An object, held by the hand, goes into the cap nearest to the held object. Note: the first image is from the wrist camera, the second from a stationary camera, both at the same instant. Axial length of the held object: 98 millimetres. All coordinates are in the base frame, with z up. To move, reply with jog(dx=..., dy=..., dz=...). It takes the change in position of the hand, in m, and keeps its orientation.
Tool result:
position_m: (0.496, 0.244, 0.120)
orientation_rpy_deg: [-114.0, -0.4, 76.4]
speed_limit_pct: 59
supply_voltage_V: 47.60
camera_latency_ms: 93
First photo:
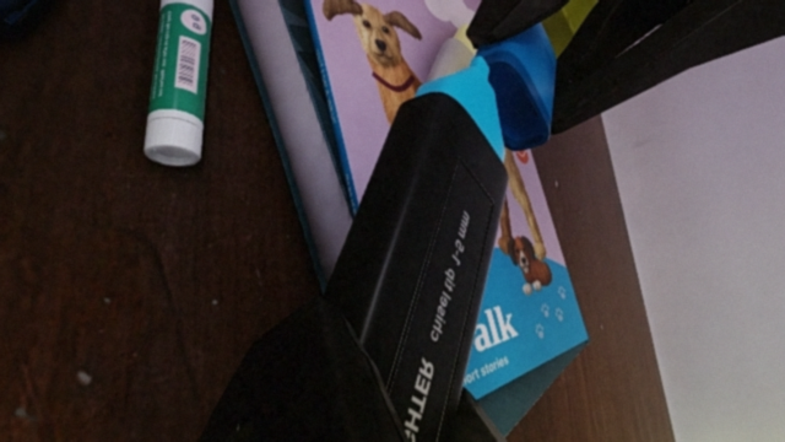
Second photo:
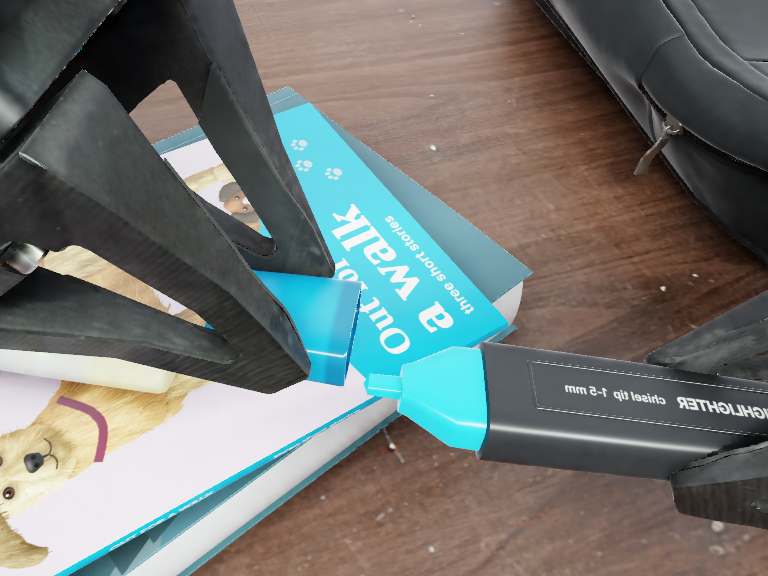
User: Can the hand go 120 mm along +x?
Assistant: jog(dx=0.120, dy=0.000, dz=0.000)
